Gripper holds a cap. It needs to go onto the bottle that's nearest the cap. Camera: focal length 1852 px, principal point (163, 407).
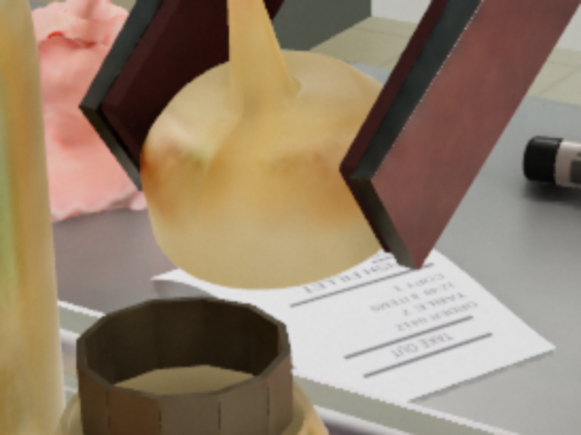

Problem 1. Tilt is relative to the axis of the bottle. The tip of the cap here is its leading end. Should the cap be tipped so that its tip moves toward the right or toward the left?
Its tip should move toward the left.

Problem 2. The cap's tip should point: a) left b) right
a

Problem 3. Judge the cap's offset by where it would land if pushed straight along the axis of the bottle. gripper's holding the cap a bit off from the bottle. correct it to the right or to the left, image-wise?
to the left

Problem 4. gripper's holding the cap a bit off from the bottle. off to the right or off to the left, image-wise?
to the right

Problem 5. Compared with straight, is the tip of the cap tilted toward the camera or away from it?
The tip is tilted 13° away from the camera.

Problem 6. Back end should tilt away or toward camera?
away
